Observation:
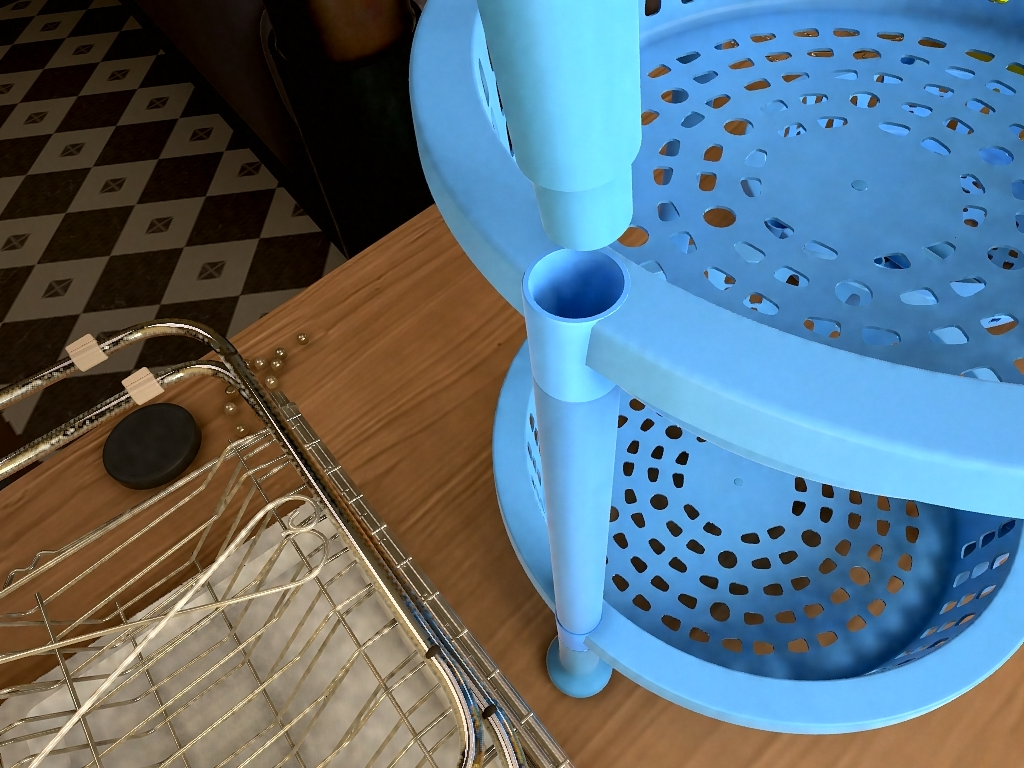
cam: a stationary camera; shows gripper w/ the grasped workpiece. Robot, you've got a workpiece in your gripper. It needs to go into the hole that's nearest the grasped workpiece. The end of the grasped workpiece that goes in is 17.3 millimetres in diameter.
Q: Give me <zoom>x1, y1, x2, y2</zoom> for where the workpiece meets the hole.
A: <zoom>340, 0, 760, 420</zoom>
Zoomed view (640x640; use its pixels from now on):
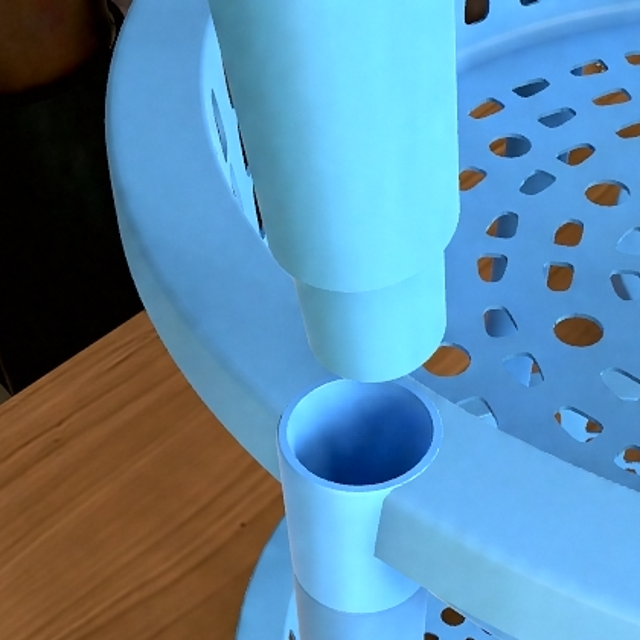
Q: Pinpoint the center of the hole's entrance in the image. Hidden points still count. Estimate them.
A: (359, 429)
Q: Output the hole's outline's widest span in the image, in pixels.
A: 143
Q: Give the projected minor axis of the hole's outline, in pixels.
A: 105
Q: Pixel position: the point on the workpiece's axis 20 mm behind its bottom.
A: (359, 207)
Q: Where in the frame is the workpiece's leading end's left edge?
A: (308, 335)
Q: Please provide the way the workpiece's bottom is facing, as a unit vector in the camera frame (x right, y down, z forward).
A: [0.18, 0.45, 0.87]
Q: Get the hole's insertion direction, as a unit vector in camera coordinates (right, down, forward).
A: [0.08, 0.57, 0.82]
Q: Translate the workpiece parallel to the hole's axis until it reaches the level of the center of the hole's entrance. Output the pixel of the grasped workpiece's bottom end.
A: (375, 419)
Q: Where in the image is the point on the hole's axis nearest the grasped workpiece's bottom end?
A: (358, 339)
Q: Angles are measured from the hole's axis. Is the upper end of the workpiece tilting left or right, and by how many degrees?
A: Left, 6 degrees
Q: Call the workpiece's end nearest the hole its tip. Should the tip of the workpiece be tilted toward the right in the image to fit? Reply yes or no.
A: no
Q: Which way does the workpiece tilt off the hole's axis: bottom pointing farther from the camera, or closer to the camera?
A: farther
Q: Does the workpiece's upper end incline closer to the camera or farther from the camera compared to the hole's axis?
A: closer
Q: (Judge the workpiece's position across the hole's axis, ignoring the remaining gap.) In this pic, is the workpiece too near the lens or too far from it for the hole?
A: Too far
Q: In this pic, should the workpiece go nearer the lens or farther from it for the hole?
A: Nearer
